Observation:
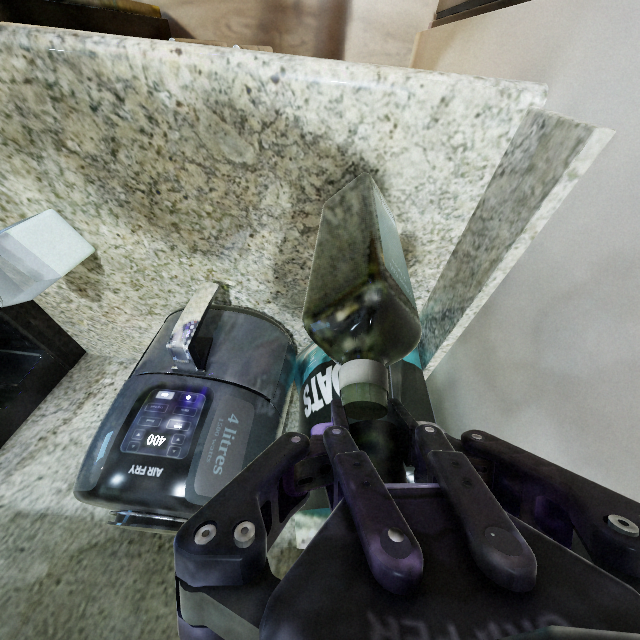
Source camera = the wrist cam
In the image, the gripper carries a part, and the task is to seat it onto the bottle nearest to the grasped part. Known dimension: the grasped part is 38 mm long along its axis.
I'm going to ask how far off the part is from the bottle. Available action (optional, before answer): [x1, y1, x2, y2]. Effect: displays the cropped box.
[320, 380, 420, 480]
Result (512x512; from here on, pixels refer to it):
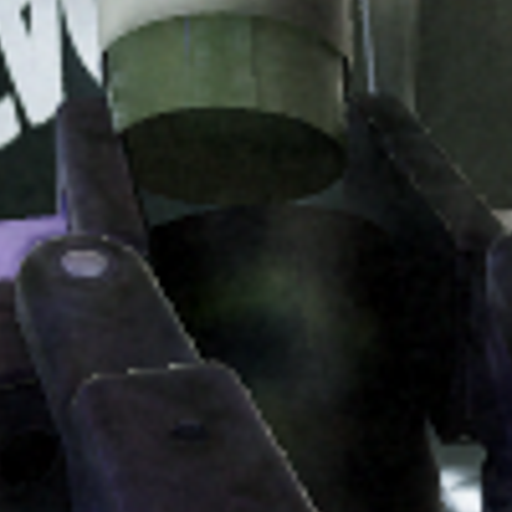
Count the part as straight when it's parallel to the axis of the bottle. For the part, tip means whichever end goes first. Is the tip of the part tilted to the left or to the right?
The tip is tilted to the left.
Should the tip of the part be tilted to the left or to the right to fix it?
The tip should be tilted to the right.
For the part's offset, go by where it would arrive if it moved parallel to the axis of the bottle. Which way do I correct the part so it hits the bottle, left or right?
left
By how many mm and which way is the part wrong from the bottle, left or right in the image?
3 mm right
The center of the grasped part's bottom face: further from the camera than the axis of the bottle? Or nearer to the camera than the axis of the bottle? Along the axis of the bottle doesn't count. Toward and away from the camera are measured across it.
Further
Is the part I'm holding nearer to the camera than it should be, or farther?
It's farther than it should be.
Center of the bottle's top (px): x=225, y=160
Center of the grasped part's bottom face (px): x=252, y=258
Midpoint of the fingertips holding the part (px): x=226, y=165
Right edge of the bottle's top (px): x=348, y=163
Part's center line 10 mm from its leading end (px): x=266, y=355
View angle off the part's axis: 70 deg
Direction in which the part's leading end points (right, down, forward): [-0.01, -0.72, 0.69]
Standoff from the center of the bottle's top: 10 mm
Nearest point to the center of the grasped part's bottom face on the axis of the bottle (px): x=228, y=245
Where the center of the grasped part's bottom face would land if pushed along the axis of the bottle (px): x=248, y=174
